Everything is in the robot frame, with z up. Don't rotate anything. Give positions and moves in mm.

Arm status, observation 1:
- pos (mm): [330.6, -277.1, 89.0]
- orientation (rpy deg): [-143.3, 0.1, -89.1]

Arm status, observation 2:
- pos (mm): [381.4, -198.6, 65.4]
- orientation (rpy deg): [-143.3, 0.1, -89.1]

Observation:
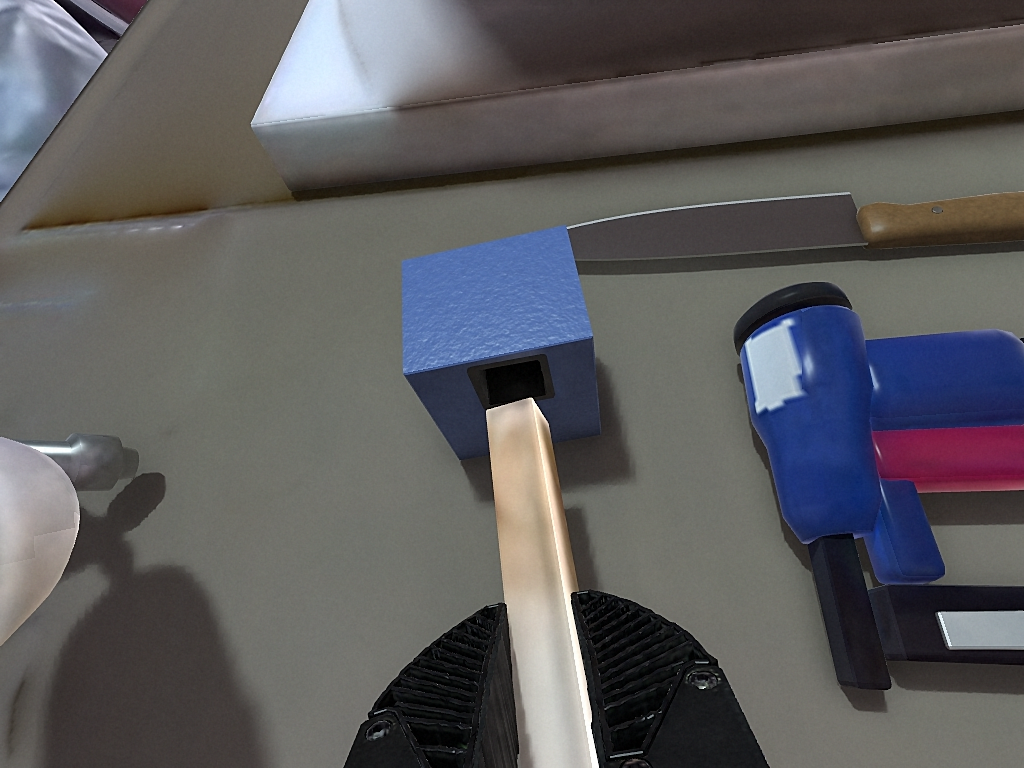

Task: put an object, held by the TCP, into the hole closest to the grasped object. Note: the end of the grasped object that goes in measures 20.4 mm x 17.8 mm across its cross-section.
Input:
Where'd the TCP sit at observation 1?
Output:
[330.6, -277.1, 89.0]
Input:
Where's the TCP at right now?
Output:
[381.4, -198.6, 65.4]
